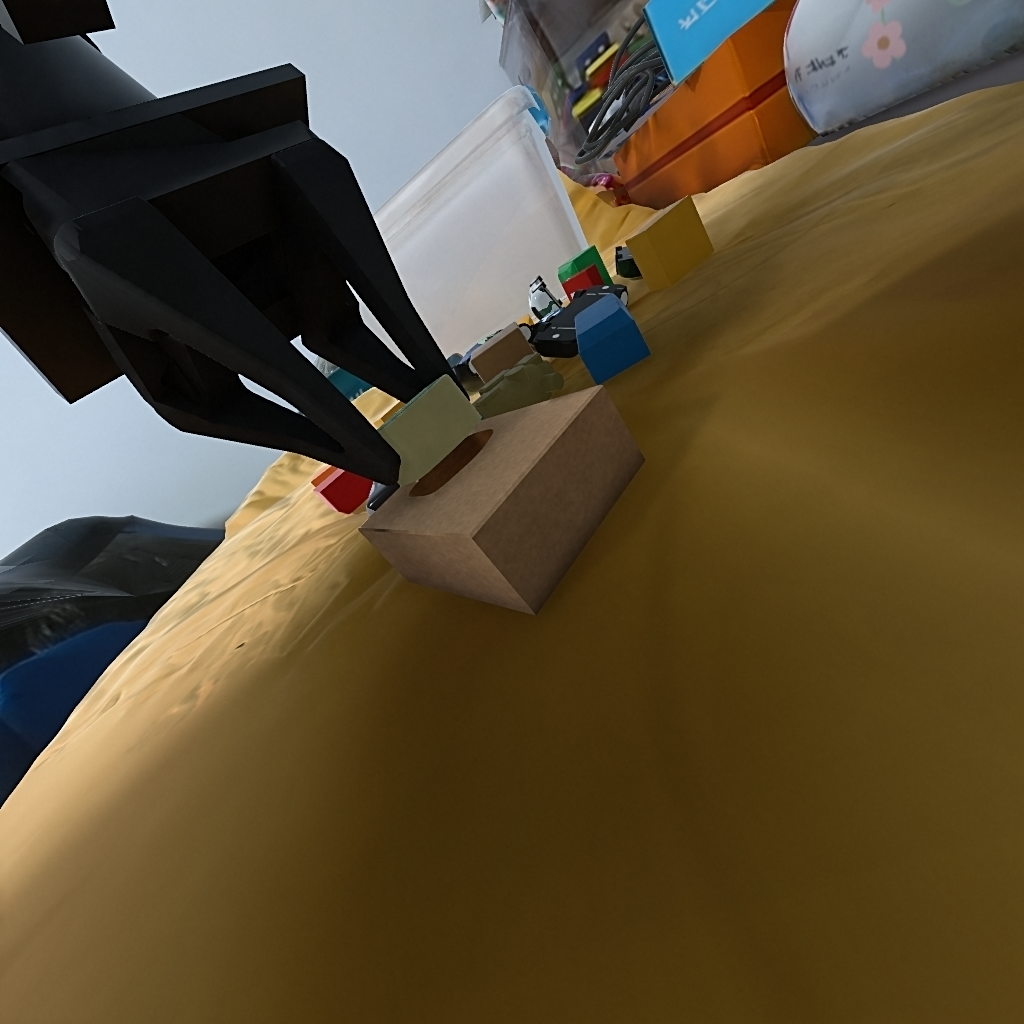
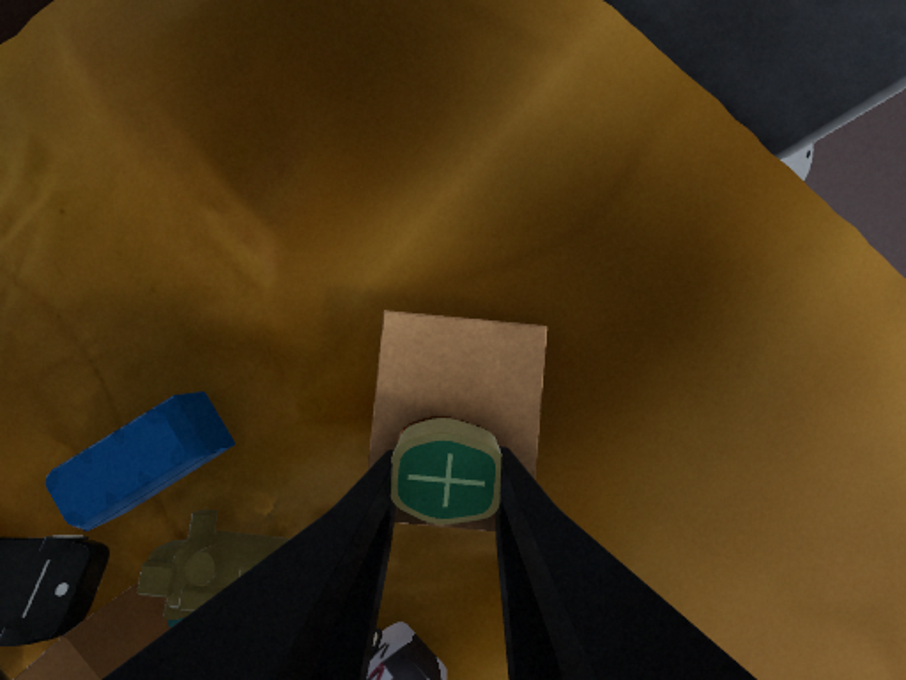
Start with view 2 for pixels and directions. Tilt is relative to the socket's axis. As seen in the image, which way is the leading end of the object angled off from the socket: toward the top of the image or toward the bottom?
top

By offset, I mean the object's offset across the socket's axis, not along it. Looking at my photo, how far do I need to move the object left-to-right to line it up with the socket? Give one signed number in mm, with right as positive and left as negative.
-0.6 mm

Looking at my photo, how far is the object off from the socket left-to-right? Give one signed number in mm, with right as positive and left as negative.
+0.6 mm
